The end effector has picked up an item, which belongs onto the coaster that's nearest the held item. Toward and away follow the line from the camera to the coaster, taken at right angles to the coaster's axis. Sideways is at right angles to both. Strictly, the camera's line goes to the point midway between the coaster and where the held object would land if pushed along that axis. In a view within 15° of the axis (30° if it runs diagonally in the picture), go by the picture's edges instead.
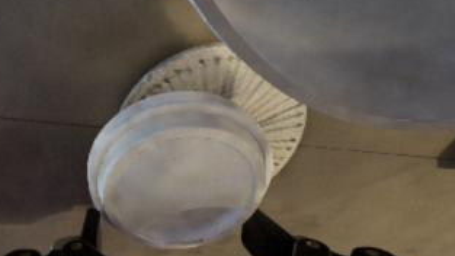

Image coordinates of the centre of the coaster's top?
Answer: x=208, y=144
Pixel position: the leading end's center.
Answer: x=175, y=174
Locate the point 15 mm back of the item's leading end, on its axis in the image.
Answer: x=180, y=194
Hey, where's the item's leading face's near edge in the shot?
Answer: x=137, y=101
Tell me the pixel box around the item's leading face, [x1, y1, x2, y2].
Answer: [87, 90, 267, 232]
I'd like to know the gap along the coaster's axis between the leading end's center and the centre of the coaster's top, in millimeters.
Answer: 16 mm
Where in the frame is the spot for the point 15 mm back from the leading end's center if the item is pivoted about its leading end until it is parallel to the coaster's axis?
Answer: x=182, y=194
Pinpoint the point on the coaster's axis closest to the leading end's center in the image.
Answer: x=218, y=161
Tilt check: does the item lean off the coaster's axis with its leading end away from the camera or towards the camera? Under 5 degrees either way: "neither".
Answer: neither
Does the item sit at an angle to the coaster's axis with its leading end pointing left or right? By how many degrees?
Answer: Right, 3 degrees
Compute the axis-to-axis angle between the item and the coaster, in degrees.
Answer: 3 degrees
